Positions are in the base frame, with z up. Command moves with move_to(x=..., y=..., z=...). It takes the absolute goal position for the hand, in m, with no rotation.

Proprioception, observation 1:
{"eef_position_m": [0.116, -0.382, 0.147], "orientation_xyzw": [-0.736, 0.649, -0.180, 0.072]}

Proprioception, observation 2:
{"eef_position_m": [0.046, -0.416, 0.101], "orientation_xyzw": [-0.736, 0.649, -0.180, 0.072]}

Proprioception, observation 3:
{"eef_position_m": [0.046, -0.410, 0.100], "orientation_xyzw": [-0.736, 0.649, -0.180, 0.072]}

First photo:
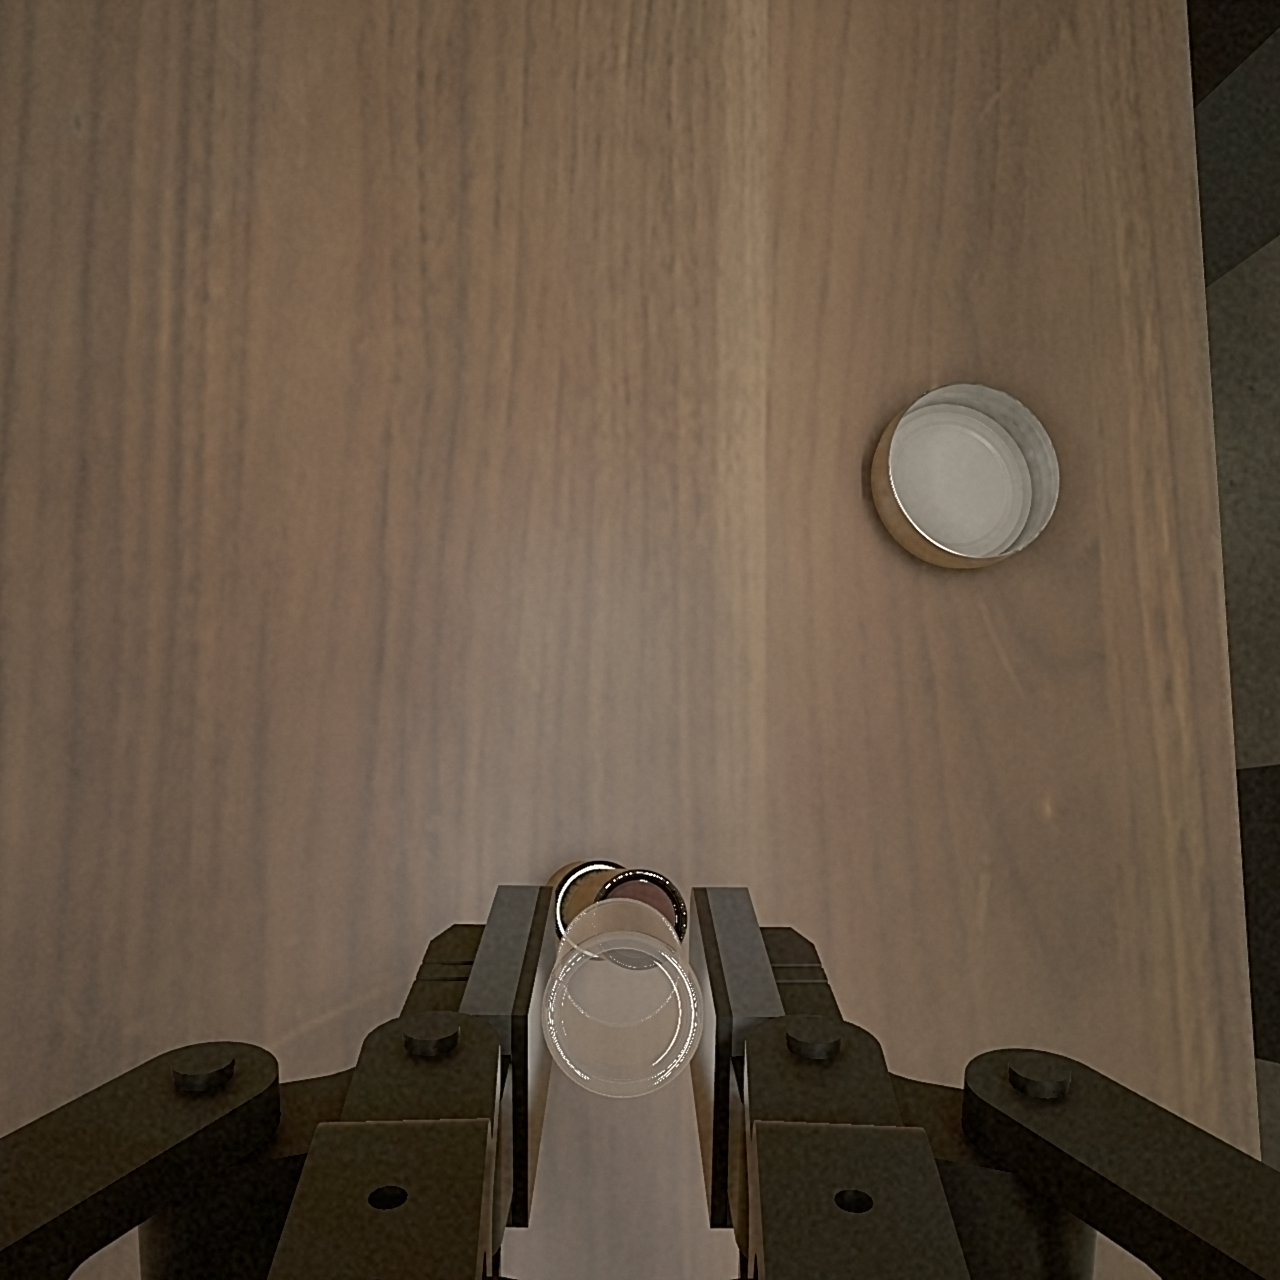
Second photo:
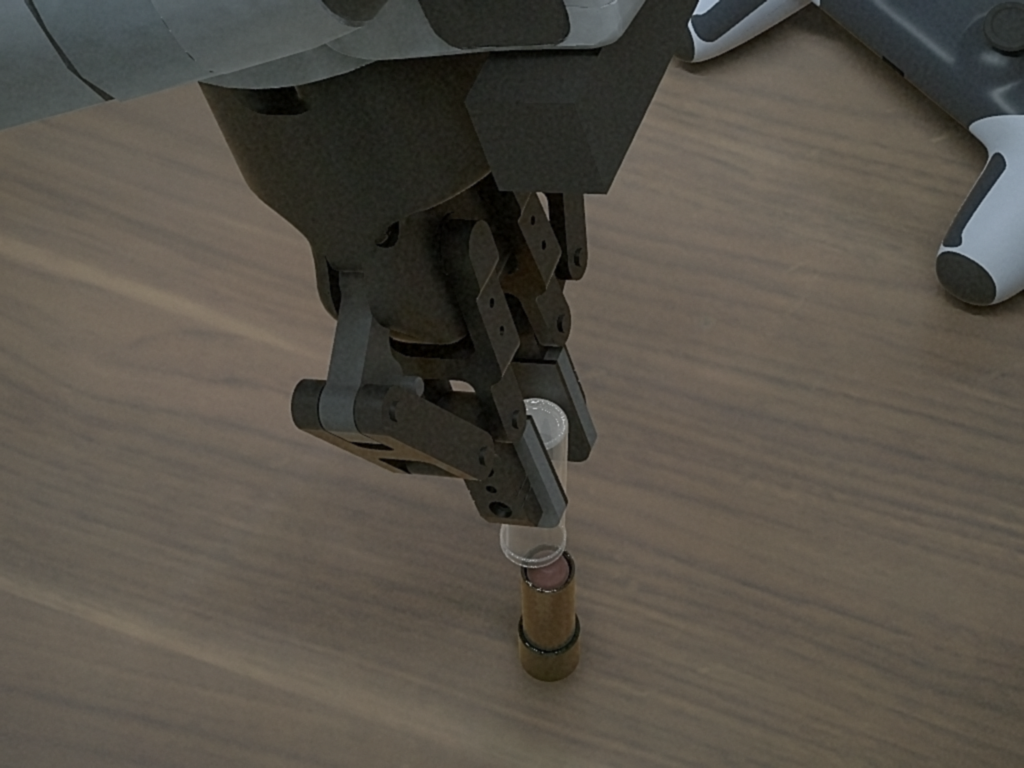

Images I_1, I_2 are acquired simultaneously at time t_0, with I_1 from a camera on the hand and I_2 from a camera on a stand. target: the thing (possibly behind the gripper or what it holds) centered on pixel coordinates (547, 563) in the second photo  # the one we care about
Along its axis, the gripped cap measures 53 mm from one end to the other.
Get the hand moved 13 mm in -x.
move_to(x=0.033, y=-0.410, z=0.100)
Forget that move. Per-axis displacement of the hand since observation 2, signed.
[0.000, 0.006, -0.001]
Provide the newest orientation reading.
[-0.736, 0.649, -0.180, 0.072]
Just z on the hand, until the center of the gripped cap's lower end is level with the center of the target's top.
move_to(x=0.046, y=-0.410, z=0.098)
